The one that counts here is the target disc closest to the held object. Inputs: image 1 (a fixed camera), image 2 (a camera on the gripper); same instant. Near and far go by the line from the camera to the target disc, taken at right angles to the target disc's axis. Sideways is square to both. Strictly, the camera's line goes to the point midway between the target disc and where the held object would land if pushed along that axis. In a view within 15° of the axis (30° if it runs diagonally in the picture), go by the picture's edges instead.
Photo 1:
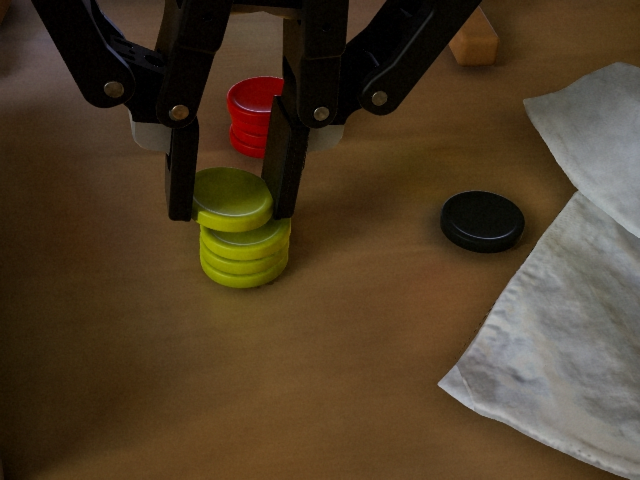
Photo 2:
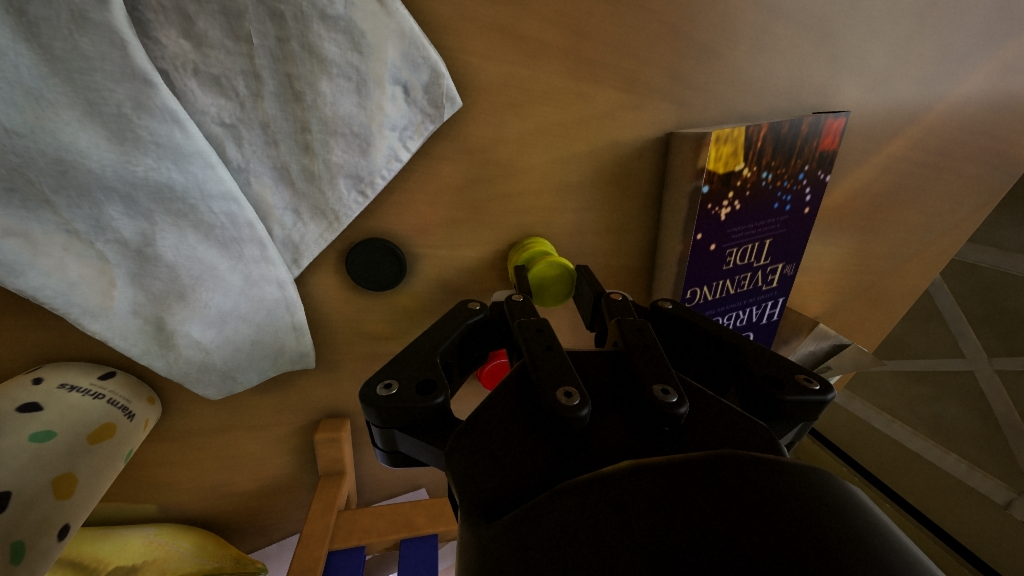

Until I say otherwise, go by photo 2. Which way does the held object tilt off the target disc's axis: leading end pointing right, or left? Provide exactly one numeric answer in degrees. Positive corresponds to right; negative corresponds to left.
+9
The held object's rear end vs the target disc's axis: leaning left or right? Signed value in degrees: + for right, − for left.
-9
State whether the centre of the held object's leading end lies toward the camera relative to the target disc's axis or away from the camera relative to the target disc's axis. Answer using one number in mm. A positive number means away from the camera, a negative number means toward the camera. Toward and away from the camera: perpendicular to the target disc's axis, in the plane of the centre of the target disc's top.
+4.8
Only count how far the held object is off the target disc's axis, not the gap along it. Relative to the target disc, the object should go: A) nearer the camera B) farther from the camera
A
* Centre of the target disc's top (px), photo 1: [245, 219]
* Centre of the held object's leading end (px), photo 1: [227, 205]
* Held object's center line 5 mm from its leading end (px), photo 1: [229, 193]
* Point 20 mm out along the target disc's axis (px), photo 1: [242, 173]
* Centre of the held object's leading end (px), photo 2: [549, 280]
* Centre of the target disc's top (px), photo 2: [537, 273]
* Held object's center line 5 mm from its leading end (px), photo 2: [550, 284]
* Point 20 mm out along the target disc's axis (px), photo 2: [547, 289]
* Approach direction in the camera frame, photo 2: [-0.22, -0.46, 0.86]
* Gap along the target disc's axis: 5.9 mm
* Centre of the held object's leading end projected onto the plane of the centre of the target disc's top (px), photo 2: [545, 275]
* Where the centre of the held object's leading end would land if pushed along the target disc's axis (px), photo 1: [228, 218]
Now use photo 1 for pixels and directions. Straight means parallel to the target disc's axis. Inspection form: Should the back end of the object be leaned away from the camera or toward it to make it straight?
The back end should be leaned 2° toward the camera.
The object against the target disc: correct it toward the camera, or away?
toward the camera
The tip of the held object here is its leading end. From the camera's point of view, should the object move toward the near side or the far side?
Toward the near side.
